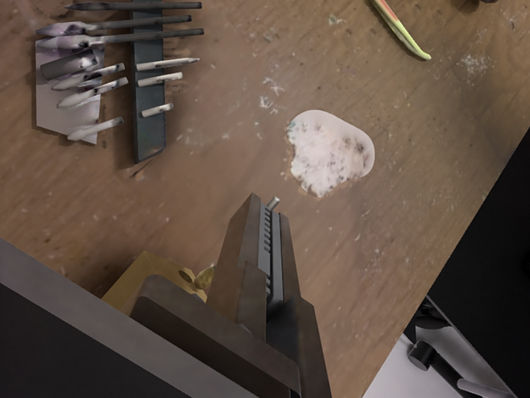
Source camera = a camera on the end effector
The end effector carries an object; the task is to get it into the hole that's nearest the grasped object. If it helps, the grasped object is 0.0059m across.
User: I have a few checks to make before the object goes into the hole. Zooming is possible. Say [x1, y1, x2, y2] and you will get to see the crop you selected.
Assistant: [140, 230, 240, 330]
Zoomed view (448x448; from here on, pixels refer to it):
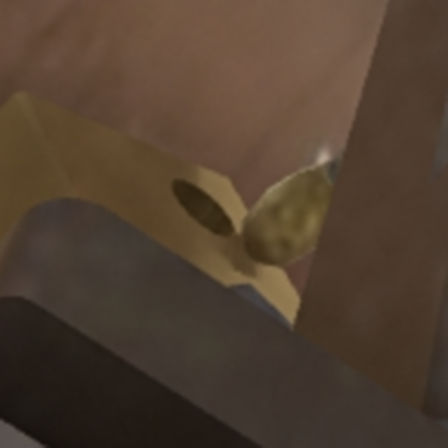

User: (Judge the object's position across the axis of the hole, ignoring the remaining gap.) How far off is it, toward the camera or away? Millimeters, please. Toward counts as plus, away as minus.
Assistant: +4 mm

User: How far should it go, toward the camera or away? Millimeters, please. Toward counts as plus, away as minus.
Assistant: -4 mm
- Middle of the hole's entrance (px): [203, 208]
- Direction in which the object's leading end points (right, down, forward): [-0.60, 0.71, 0.35]
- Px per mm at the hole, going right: 12.3
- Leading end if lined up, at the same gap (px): [214, 195]

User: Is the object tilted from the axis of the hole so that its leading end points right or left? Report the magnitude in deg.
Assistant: 2 deg right
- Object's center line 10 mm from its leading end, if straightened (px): [340, 165]
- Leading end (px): [258, 255]
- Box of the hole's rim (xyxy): [171, 179, 234, 237]
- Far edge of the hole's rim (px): [213, 198]

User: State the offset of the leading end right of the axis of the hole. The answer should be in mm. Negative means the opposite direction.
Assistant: 6

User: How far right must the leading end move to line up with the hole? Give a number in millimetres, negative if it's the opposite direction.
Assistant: -6
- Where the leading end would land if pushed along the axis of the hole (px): [246, 268]

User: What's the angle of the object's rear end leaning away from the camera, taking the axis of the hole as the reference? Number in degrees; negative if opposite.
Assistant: -14
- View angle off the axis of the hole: 70 deg
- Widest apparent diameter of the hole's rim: 81 px
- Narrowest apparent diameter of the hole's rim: 28 px
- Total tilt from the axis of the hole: 14 deg
